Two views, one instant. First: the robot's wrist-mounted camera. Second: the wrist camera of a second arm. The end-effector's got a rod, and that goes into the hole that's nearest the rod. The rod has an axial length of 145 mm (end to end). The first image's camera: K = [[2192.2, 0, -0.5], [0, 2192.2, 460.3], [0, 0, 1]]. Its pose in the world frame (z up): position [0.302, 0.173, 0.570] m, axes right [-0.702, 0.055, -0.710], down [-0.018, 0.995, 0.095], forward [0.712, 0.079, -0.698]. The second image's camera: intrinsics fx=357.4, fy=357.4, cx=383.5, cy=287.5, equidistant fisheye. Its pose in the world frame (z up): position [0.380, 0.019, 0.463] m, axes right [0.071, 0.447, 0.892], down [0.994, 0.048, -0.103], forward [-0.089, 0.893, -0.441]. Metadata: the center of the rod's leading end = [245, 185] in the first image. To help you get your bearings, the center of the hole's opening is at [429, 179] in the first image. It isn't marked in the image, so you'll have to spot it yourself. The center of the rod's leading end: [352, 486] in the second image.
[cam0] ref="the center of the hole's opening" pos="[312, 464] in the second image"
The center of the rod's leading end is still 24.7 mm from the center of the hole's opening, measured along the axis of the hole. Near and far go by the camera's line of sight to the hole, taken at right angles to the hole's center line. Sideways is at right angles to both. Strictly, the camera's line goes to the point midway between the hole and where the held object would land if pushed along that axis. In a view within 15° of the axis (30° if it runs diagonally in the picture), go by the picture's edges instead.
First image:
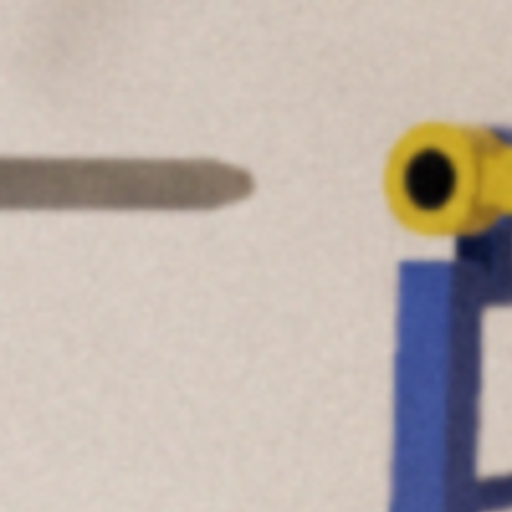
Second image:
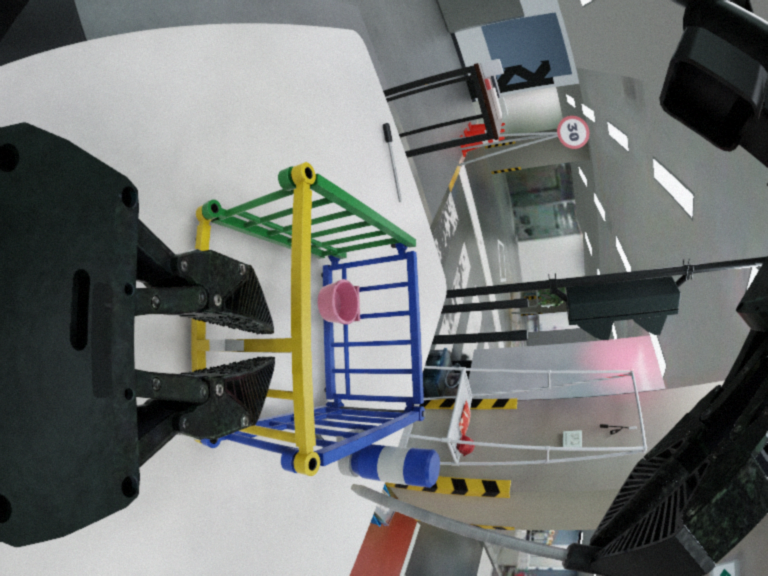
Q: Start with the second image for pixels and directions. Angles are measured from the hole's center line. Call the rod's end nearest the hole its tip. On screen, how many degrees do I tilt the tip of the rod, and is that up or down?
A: 13°, down
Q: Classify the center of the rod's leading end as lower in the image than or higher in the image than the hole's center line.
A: lower
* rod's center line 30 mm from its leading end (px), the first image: [28, 183]
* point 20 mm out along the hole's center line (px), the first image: [330, 180]
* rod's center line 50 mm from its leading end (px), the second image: [443, 522]
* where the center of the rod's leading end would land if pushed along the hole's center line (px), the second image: [314, 478]
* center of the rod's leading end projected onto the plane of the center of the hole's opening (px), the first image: [369, 183]
